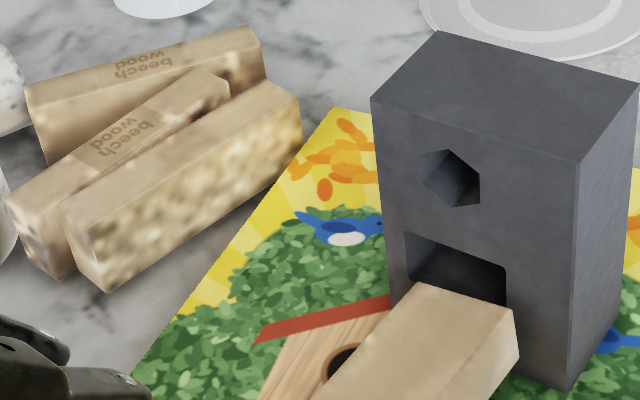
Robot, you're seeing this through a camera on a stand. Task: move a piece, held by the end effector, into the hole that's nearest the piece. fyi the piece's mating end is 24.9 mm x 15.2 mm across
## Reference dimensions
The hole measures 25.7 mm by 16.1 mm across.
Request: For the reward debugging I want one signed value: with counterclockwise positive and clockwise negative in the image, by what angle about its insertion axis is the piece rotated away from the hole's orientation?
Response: 7.7°
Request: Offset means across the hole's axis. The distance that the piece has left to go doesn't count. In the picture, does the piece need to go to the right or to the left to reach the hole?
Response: It needs to go to the left.
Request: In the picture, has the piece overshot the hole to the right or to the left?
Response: It has overshot to the right.
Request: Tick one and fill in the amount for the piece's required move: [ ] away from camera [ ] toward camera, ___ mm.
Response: Toward camera, 4 mm
